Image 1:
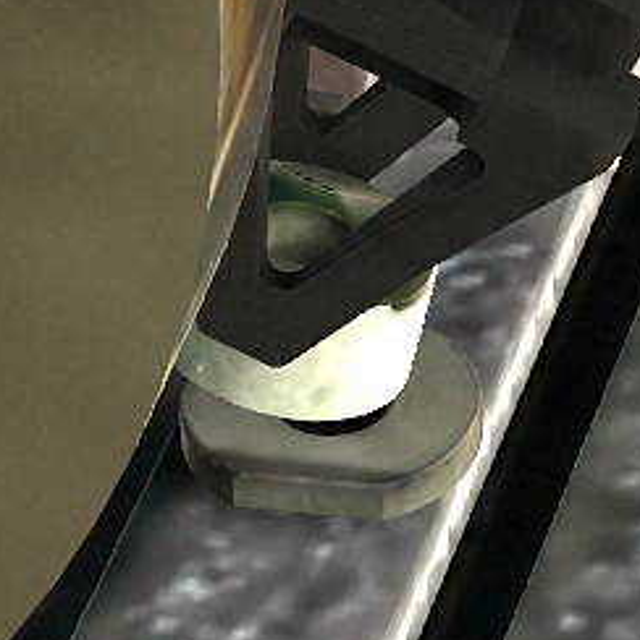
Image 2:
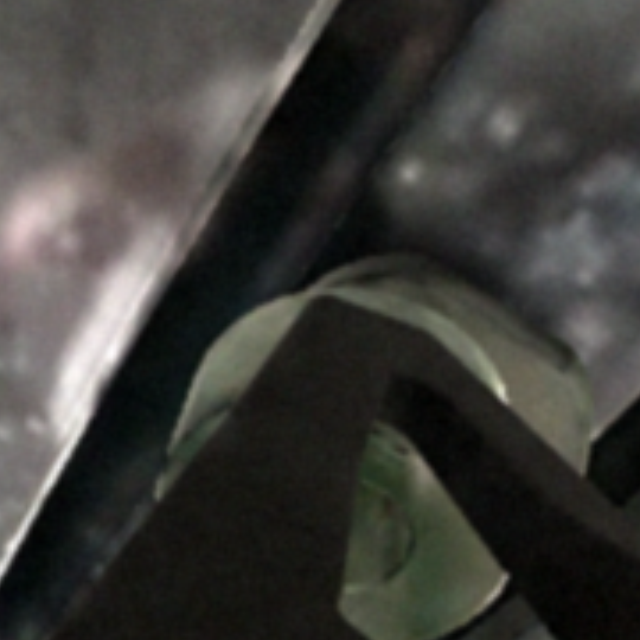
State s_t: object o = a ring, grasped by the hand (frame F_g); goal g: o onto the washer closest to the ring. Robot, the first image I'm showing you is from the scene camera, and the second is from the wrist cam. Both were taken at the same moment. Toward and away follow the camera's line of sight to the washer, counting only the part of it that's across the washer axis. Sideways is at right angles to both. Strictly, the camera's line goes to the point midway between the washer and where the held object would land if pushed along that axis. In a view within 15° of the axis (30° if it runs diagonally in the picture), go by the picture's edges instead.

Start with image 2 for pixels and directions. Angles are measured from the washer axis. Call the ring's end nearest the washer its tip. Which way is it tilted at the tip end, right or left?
left

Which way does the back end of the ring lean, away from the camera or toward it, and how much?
Toward the camera, 6 degrees.

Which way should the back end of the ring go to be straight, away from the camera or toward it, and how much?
Away from the camera, 6 degrees.

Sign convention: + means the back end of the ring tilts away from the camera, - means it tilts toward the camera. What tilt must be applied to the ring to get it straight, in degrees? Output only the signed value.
+6

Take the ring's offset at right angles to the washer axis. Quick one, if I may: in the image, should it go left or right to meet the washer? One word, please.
right

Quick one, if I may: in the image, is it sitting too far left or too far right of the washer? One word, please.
left

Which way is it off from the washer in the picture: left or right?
Left

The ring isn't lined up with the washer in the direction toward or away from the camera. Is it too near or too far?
Too near
